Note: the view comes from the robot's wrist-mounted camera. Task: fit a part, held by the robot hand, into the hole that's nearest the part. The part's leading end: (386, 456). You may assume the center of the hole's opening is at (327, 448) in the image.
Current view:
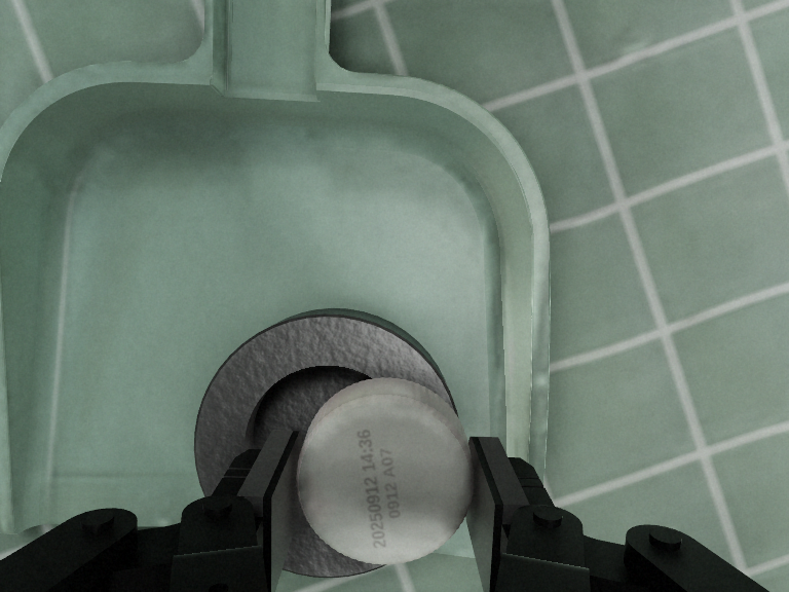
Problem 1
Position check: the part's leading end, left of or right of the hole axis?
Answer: Right

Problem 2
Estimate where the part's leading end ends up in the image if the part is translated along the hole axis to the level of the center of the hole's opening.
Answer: (386, 453)

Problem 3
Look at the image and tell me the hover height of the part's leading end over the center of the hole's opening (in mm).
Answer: 3.1 mm

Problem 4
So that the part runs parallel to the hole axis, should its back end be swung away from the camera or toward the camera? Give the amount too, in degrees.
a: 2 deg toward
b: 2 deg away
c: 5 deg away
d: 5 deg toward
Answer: d

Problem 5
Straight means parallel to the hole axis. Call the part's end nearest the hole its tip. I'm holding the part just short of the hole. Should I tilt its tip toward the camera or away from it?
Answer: Away from the camera.

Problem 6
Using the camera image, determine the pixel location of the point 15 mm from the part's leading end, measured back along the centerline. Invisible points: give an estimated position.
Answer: (384, 483)

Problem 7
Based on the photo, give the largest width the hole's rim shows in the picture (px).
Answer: 167 px

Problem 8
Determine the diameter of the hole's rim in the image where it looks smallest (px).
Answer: 163 px

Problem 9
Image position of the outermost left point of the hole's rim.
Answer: (245, 431)
